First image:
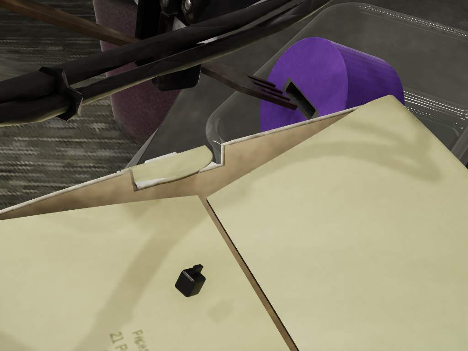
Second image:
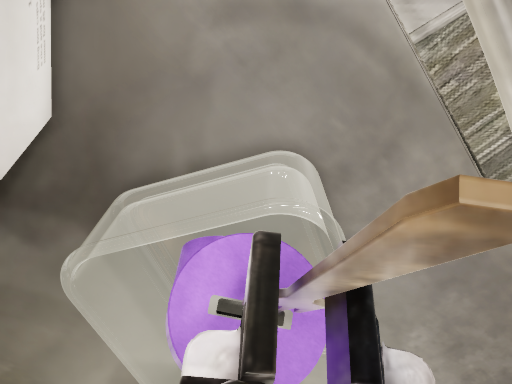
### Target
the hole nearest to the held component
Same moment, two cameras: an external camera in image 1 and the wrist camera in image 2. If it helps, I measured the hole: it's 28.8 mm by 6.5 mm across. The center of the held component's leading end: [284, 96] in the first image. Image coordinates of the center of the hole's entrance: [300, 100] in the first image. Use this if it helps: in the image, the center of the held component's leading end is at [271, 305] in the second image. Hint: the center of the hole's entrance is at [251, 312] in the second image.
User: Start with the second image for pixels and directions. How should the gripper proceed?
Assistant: Swing the held component's back end 5° to the right and 4° toward the top of the picture, pivoting on its leading end. Twist it 3° clockwise, as seen from its back end. Shift the held component 0.0079 m to the left and 0.0023 m toward the bottom of the picture. Then guide it straight in.
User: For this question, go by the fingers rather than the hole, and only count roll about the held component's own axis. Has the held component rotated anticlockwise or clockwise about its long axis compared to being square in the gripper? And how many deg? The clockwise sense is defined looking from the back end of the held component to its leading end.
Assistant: 1° clockwise
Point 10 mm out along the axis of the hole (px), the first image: [285, 96]
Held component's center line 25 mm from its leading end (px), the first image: [251, 85]
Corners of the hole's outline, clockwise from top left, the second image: [218, 297], [285, 310], [283, 326], [215, 313]
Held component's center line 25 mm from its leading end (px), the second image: [280, 301]
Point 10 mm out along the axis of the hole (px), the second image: [255, 309]
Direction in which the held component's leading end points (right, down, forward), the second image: [-0.10, 0.28, 0.96]
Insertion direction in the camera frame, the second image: [-0.19, 0.34, 0.92]
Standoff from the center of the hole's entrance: 0.0046 m
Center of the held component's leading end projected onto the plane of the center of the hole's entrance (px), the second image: [269, 307]
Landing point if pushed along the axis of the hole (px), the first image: [290, 98]
